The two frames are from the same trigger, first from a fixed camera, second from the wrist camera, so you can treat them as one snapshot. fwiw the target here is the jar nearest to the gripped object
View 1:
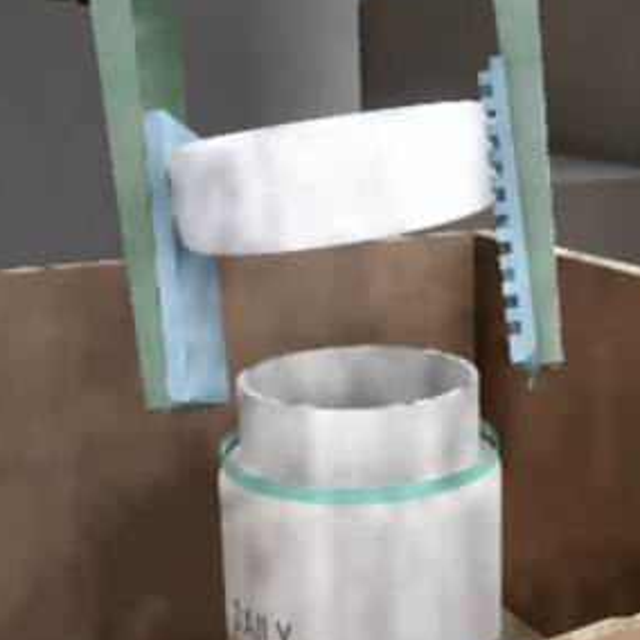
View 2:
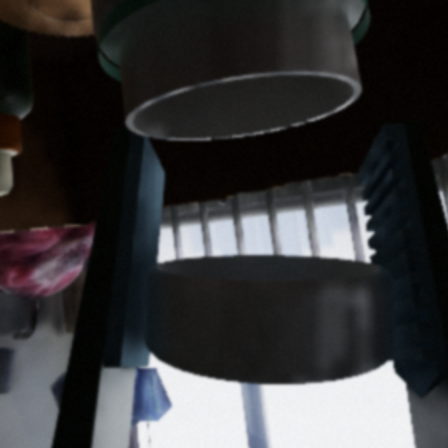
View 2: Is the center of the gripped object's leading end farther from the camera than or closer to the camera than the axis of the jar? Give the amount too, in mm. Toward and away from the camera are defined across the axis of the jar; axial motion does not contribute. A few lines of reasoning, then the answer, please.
View 2: leading end at x=265, y=264, jar at x=243, y=113
View 1: leading end at x=342, y=222, jar at x=358, y=374
Let g be the gap along the axis, d the offset away from view 2's camera, and s the offset to the right in view 2
s ≈ 0.3 mm
In view 2 it looks 32.6 mm out along the axis: 0.97 g + 0.24 d = 32.6
In view 1 it looks 24.1 mm out along the axis: 0.96 g - 0.26 d - 0.03 s = 24.1
Solving: g = 29.6 mm, d = 16.4 mm
Final answer: farther, 16.4 mm

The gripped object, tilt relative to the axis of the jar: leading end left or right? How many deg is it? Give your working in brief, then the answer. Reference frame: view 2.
Leading end at x=265, y=264
10 mm back along its center line: x=266, y=313
If it were straight, that would be at x=272, y=312
The difference has a component of 6.2 px left
At about 4.76 px/mm, that's 6.2 / 4.76 = 1.3 mm
Its tail end leans asin(1.3 / 10) = 7° that way, so its leading end points right
Final answer: right, 7°
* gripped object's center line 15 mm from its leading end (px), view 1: x=327, y=128
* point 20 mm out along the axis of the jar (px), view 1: x=355, y=263
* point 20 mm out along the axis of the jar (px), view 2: x=258, y=221
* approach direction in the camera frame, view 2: [-0.13, -0.98, 0.15]
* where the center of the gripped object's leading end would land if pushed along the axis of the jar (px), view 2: x=246, y=131
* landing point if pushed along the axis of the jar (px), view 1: x=348, y=400
